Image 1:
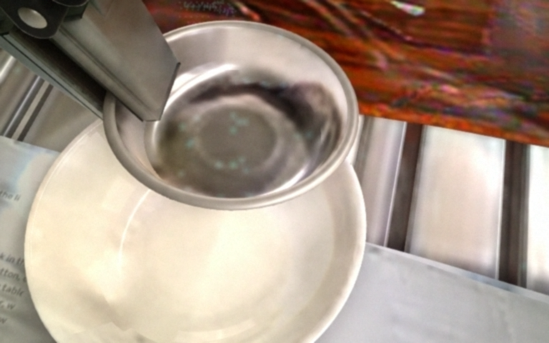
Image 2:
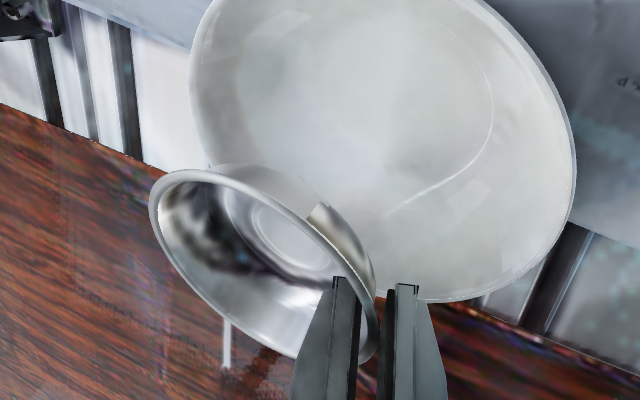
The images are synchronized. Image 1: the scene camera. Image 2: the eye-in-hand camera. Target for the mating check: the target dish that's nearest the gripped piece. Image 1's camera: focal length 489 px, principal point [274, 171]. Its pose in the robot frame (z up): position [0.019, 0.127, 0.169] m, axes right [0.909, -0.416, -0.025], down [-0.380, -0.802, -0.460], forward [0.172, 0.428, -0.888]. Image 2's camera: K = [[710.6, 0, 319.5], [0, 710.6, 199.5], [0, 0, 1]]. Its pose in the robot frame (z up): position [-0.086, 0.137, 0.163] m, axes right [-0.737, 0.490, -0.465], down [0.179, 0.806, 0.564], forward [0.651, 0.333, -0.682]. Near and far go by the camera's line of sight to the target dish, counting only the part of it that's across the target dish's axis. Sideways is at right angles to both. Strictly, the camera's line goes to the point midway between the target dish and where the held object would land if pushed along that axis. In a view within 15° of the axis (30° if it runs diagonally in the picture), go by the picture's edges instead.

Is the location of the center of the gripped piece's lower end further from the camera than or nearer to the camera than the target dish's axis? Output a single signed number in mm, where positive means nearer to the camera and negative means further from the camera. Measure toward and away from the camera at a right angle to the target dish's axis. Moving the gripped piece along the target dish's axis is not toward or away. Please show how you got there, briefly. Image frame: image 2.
Image 2: leading end at [291, 234], target dish at [359, 151]
Image 1: leading end at [233, 138], target dish at [195, 214]
Let g be the gap along the axis, d the offset away from image 2's camera, and s the offset to the right in image 2
s ≈ 0.2 mm
In image 2 it looks 26.5 mm out along the axis: 0.67 g + 0.74 d = 26.5
In image 1 it looks 18.4 mm across the axis (right is positive): 0.9 d - 0.44 s = 18.4
Solving: g = 16.9 mm, d = 20.5 mm
So: -20.5
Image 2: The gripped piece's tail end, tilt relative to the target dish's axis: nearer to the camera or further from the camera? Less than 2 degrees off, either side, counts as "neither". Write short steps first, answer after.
Leading end at [291, 234]
10 mm back along its center line: [269, 262]
If it were straight, that would be at [271, 259]
The difference has a component of 4.0 px further from the camera
At about 2.51 px/mm, that's 4.0 / 2.51 = 1.6 mm
Its tail end leans asin(1.6 / 10) = 9° that way, so its leading end points nearer to the camera
So: Further
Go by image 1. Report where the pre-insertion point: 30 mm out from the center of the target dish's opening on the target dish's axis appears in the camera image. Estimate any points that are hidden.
[174, 167]
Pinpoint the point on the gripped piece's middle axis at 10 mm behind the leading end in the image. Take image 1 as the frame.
[233, 114]
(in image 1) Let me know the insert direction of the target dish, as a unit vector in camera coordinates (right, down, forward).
[0.02, 0.46, 0.89]
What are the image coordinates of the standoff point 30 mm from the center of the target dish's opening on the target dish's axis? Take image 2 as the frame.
[299, 223]
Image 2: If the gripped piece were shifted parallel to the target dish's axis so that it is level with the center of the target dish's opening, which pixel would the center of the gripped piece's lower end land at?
[323, 196]
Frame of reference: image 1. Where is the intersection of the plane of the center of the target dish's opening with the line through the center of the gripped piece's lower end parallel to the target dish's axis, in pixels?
[238, 166]
